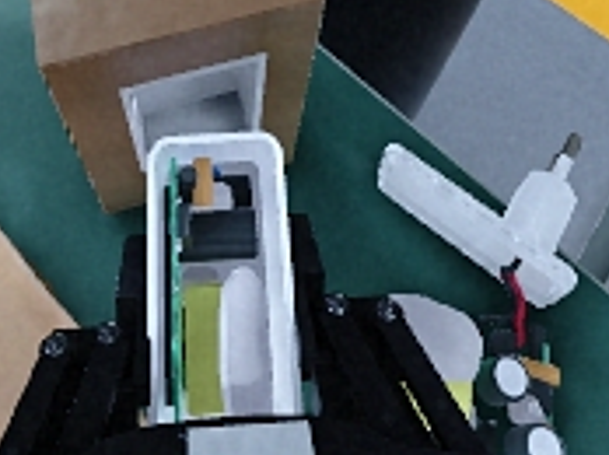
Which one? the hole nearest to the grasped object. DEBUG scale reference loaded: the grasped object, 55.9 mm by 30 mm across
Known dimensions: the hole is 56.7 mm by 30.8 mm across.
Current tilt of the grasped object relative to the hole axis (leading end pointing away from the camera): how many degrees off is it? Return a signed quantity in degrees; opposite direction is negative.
-11
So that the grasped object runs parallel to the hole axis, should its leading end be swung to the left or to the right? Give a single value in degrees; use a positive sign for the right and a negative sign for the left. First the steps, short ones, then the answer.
Leading end at (213, 146)
50 mm back along its center line: (222, 387)
If it were straight, that would be at (269, 379)
The difference has a component of 47.8 px to the left
At about 4.61 px/mm, that's 47.8 / 4.61 = 10.4 mm
Its back end leans asin(10.4 / 50) = 12° that way, so its leading end points to the right
Answer: -12
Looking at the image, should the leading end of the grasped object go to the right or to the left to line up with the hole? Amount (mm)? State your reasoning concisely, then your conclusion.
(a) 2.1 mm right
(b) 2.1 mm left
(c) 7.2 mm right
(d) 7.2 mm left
Leading end at (213, 146), hole at (198, 119)
Gap along the axis ≈ 7.8 mm
Pushed straight in, it lands at (205, 116)
Its miss has a component of 8.0 px to the right
Scale that way ≈ 3.84 px/mm
Offset = 8.0 / 3.84 = 2.1 mm
Answer: b
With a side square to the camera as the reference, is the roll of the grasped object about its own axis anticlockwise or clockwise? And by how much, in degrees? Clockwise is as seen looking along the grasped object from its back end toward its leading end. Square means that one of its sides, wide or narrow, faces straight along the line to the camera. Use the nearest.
Clockwise, 1 degree
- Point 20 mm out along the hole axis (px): (216, 198)
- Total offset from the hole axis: 2.1 mm
